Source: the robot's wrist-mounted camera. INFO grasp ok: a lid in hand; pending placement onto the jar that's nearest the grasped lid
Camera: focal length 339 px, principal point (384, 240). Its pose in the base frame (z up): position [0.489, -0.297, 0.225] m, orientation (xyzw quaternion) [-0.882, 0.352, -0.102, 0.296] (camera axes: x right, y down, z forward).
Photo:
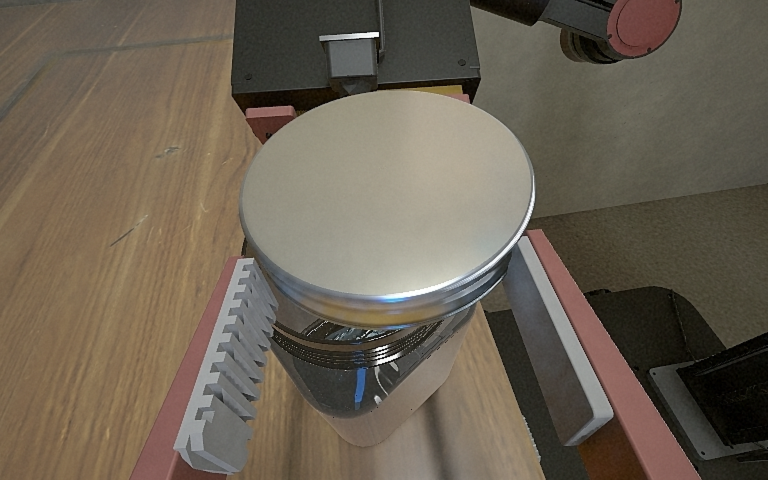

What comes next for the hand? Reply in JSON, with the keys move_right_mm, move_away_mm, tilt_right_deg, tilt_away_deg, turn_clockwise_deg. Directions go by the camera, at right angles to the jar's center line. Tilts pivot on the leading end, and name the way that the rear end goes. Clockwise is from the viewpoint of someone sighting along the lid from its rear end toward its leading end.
{"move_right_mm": -13.9, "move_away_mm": 0.1, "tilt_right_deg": 3, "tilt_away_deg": 0, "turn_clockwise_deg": 0}
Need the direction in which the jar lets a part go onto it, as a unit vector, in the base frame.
[0.00, 0.00, -1.00]
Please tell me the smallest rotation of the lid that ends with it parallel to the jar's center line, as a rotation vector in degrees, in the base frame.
[2, 2, 0]
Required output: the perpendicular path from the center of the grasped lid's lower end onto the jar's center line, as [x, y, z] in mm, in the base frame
[-11.1, 8.5, 0.0]
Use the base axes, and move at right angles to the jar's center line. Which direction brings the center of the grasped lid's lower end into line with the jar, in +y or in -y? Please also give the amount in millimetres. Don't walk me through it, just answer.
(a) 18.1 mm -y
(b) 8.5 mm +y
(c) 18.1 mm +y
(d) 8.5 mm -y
b
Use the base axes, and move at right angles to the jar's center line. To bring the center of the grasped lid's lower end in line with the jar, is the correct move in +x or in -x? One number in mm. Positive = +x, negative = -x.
-11.1
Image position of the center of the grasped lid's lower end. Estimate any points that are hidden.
(388, 206)
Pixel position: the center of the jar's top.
(350, 238)
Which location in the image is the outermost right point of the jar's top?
(457, 227)
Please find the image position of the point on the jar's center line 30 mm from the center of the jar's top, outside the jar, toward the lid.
(338, 174)
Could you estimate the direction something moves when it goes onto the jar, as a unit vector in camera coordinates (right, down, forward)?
[0.03, 0.59, 0.80]
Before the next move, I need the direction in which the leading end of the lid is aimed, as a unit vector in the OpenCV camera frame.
[0.08, 0.59, 0.80]
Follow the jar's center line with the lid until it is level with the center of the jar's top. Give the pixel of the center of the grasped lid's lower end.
(389, 234)
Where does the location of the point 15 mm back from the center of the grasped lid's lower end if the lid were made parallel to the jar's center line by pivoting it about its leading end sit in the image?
(387, 170)
